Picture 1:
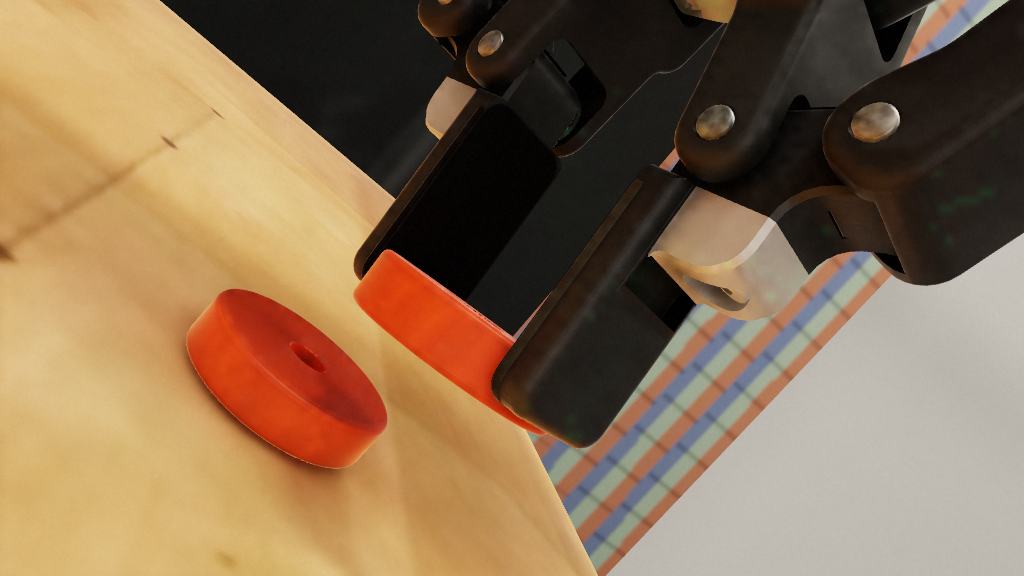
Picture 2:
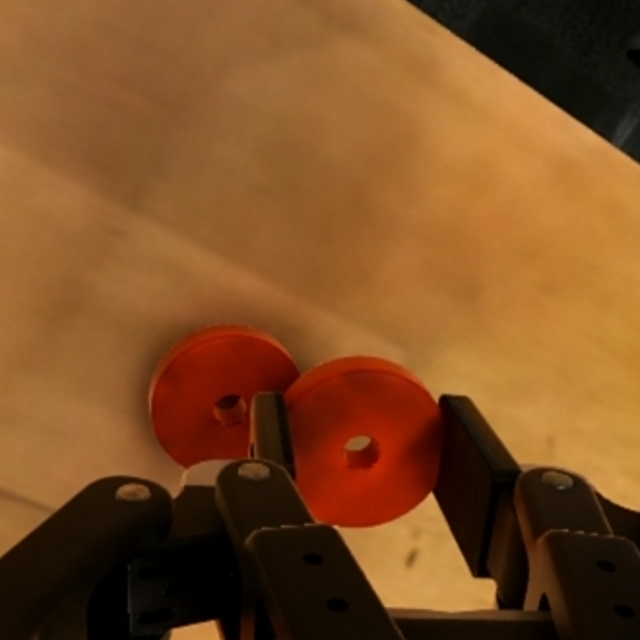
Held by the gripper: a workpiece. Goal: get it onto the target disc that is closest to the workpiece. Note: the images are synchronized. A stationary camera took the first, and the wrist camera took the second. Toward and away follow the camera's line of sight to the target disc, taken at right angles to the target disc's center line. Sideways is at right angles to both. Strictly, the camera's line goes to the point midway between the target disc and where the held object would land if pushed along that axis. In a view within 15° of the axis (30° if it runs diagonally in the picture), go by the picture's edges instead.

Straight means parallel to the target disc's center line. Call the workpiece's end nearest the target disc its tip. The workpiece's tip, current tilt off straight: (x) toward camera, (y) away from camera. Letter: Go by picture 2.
y
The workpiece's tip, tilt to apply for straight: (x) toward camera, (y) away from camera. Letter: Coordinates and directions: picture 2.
x
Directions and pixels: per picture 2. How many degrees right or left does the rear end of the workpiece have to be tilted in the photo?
7° right.
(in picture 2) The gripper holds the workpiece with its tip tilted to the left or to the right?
The tip is tilted to the right.
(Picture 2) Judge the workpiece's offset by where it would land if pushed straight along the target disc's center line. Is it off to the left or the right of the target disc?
right
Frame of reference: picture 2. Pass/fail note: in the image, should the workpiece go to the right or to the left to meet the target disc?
To the left
